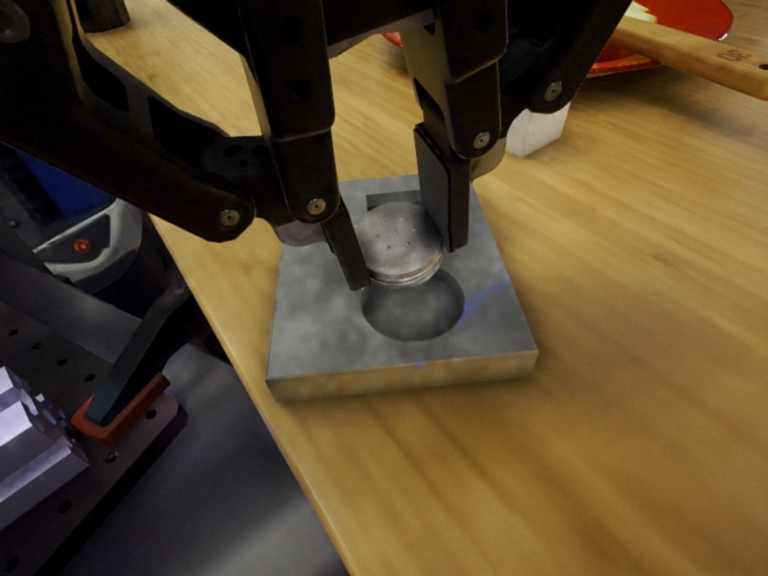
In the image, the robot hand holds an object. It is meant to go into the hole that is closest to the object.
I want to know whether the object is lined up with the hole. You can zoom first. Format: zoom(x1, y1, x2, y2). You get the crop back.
zoom(320, 200, 520, 400)
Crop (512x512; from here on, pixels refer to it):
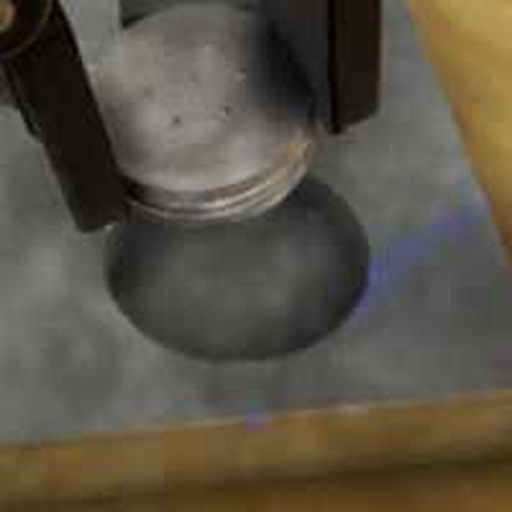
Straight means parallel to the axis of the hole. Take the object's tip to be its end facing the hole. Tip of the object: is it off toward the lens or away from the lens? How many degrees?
Away from the lens, 13°
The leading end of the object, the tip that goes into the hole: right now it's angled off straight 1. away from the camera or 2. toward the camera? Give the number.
1
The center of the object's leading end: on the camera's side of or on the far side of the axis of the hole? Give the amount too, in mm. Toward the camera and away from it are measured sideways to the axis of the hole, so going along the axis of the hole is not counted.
11 mm to the far side
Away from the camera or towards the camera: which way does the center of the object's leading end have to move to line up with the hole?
towards
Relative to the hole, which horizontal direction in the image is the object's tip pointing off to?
Right
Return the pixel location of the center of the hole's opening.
[235, 252]
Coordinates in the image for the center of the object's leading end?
[201, 132]
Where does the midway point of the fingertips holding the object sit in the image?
[205, 130]
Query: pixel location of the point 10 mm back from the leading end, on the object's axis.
[193, 86]
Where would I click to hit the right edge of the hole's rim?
[370, 247]
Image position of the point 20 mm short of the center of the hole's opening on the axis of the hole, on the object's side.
[233, 143]
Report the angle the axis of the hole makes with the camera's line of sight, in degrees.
41
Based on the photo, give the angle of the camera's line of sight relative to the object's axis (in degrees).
35
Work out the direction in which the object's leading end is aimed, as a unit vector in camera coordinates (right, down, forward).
[0.13, 0.50, 0.86]
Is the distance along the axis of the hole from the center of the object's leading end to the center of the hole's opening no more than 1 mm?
no
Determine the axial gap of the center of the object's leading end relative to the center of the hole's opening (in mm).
12
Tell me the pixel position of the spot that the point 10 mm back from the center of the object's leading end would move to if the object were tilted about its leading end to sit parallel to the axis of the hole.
[199, 73]
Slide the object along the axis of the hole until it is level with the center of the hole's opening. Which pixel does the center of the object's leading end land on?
[204, 195]
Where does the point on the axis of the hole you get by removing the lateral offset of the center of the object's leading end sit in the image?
[234, 188]
